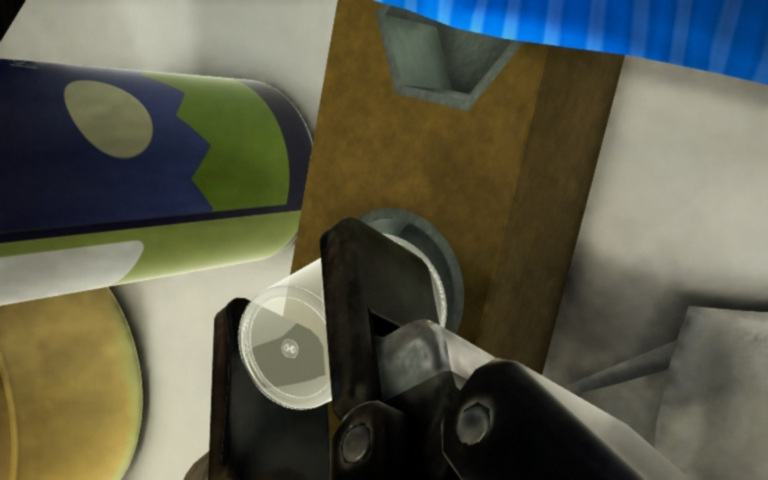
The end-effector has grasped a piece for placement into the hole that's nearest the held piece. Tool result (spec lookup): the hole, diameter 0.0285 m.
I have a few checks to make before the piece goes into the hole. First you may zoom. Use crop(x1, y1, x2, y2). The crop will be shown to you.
crop(200, 170, 510, 480)
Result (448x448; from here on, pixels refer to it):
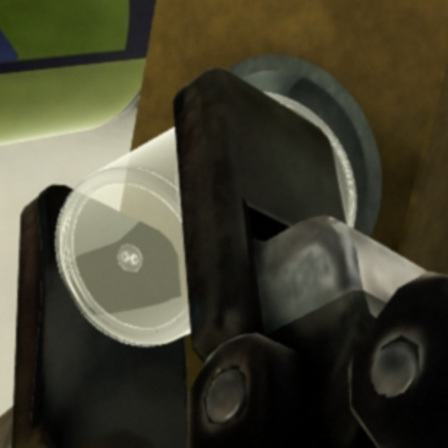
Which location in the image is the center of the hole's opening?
(277, 172)
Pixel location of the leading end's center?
(264, 190)
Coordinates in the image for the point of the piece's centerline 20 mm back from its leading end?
(188, 228)
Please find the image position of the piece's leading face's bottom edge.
(295, 286)
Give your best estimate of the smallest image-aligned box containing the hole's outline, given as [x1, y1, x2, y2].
[196, 70, 367, 273]
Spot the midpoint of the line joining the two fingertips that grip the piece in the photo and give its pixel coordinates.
(173, 166)
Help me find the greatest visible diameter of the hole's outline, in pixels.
205
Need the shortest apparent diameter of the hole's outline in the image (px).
167
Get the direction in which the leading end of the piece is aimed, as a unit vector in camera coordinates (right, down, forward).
[0.46, -0.16, 0.87]
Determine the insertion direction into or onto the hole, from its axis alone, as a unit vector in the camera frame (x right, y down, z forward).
[0.56, -0.10, 0.82]
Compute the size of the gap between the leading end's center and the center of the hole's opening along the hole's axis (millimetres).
5
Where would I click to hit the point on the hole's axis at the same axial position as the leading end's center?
(258, 177)
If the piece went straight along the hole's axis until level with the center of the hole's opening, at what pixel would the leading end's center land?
(283, 185)
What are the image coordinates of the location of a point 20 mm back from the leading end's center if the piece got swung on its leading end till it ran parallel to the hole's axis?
(172, 216)
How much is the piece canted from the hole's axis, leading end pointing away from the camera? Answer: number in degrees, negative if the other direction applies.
5
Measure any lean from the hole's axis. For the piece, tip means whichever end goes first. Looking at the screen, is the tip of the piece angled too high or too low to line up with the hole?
Too high
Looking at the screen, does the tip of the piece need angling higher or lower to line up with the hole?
Lower
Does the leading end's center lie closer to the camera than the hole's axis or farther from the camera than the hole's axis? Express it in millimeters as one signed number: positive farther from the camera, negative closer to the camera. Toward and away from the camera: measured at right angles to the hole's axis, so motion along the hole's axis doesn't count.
0
